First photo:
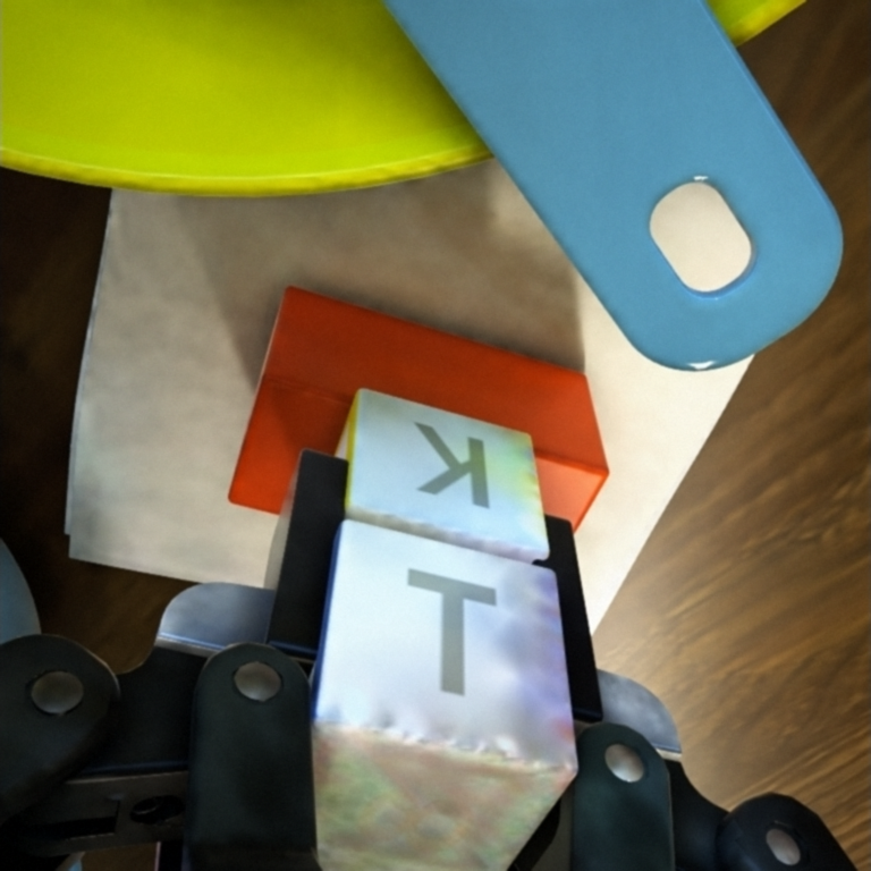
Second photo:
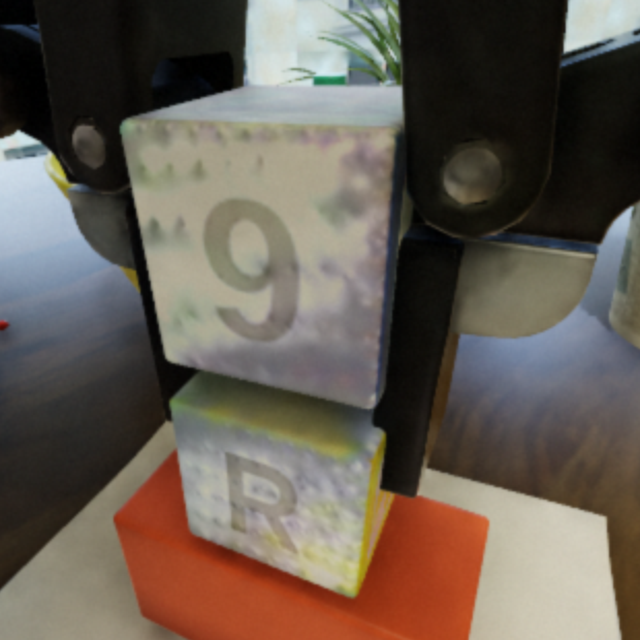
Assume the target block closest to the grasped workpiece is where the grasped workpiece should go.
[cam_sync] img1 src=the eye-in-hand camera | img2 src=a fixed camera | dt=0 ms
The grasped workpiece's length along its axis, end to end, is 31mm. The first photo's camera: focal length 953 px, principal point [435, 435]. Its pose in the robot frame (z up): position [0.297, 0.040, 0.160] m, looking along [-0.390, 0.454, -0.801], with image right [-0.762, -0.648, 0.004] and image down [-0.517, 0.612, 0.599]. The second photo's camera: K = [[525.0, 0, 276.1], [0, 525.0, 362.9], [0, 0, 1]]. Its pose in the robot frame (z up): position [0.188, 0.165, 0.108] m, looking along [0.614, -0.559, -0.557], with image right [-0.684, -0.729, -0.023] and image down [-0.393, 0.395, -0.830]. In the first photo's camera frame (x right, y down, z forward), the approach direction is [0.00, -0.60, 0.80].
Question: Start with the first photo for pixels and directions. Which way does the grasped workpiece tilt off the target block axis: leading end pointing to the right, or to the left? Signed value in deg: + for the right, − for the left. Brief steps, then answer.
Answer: Leading end at [417, 615]
30 mm back along its center line: [409, 813]
If it were straight, that would be at [414, 813]
The difference has a component of 4.6 px to the left
At about 8.82 px/mm, that's 4.6 / 8.82 = 0.5 mm
Its tail end leans asin(0.5 / 30) = 1° that way, so its leading end points to the right
Final answer: 1
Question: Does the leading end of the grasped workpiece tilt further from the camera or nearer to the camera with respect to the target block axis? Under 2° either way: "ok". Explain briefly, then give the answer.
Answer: If it were straight, the grasped workpiece would be seen about 47° from end-on
It's seen about 47° from end-on
Its tail end leans 47 - 47 = 0°
Final answer: ok
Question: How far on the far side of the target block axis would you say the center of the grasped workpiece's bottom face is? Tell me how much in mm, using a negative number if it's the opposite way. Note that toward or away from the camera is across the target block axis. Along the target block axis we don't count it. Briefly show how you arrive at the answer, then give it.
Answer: The first photo: leading end at [417, 615], target block at [418, 600]
The second photo: leading end at [305, 332], target block at [305, 368]
Let g be the gap along the axis, d the offset away from the first photo's camera, and s the offset to the right in the first photo
s ≈ -0.2 mm
In the first photo it looks 2.0 mm out along the axis: 0.73 g + 0.69 d = 2.0
In the second photo it looks 5.3 mm out along the axis: 0.82 g - 0.56 d - 0.05 s = 5.3
Solving: g = 4.9 mm, d = -2.3 mm
Final answer: -2.3
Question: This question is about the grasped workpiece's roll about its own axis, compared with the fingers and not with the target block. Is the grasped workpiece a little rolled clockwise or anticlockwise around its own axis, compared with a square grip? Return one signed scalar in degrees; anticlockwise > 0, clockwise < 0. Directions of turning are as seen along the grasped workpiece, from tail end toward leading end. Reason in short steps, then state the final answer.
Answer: Across its leading end, its midline runs from [313, 590] to [516, 638]
Square in the fingers, that would run from [314, 589] to [516, 639]
So it's rolled about 0°
Final answer: 0
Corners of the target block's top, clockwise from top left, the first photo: [347, 502], [553, 554], [479, 684], [294, 643]
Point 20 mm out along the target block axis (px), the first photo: [417, 716]
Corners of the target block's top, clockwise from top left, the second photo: [164, 399], [260, 307], [426, 341], [373, 461]
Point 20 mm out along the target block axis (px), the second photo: [306, 238]
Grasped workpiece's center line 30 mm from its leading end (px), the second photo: [302, 107]
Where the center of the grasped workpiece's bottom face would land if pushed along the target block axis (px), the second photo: [305, 359]
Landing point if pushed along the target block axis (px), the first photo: [417, 589]
